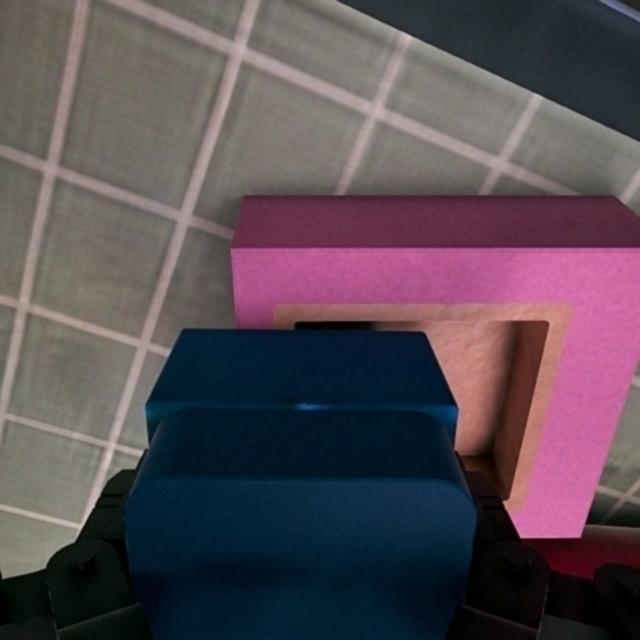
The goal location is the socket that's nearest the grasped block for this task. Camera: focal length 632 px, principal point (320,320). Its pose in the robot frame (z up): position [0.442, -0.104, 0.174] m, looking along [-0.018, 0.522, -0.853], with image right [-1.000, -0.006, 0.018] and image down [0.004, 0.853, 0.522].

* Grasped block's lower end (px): (302,435)
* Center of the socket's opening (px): (411,420)
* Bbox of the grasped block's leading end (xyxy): [180, 327, 426, 528]
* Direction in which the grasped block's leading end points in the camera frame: [-0.02, -0.37, 0.93]
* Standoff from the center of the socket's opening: 6.3 mm
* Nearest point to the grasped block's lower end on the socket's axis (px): (415,435)
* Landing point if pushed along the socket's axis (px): (302,420)
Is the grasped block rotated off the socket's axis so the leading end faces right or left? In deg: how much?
Left, 1.0 degrees
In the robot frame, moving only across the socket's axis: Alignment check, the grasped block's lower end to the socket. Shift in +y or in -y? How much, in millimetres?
+y, 0.2 mm
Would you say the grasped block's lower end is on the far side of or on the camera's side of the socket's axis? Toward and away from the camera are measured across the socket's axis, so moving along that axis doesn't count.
Camera's side
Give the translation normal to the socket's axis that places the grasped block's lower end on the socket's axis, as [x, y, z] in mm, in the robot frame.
[-30.8, 0.2, 0.0]
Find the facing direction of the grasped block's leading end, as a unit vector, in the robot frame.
[0.00, 0.17, -0.99]
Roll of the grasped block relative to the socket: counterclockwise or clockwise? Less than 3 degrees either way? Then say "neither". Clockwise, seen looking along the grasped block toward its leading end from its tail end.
neither
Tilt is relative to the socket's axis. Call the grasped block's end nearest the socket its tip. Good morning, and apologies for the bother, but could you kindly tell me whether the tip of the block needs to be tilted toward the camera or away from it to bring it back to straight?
Toward
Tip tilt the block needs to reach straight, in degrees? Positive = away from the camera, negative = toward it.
-9.6°
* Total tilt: 9.7 degrees
